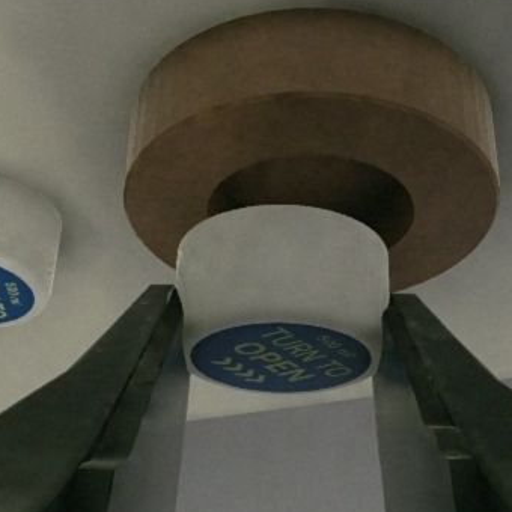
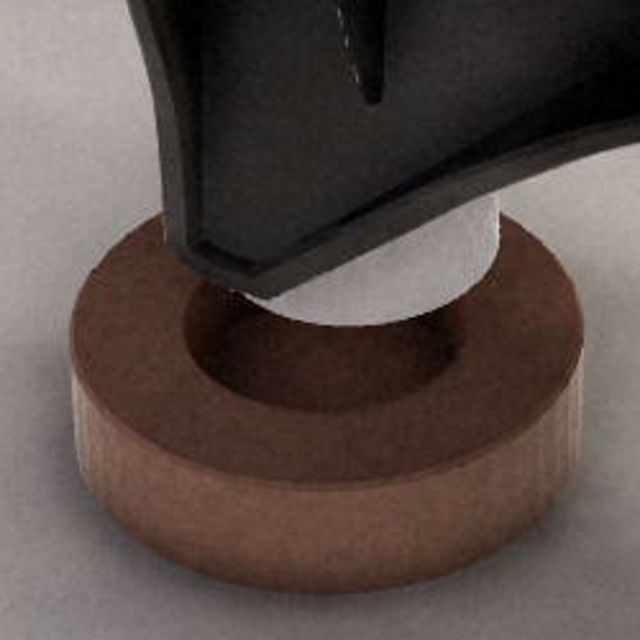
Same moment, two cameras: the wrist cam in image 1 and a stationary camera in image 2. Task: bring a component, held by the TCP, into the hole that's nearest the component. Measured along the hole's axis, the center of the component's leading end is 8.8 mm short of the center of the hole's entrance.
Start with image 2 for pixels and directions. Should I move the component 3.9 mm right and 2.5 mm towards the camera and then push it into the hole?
No. That move goes the wrong way. Swing the component's rear end 2° right, pivoting on its leading end. Move the component 3.9 mm left and 2.5 mm towards the camera. Then slide it straight in.
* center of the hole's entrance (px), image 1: [310, 216]
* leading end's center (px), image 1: [282, 258]
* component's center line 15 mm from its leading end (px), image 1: [280, 354]
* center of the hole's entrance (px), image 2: [325, 321]
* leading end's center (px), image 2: [359, 242]
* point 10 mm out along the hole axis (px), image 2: [323, 248]
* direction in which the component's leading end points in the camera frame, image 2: [0.11, 0.77, 0.63]
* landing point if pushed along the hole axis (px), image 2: [360, 306]
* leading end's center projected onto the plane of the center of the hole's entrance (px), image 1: [283, 207]
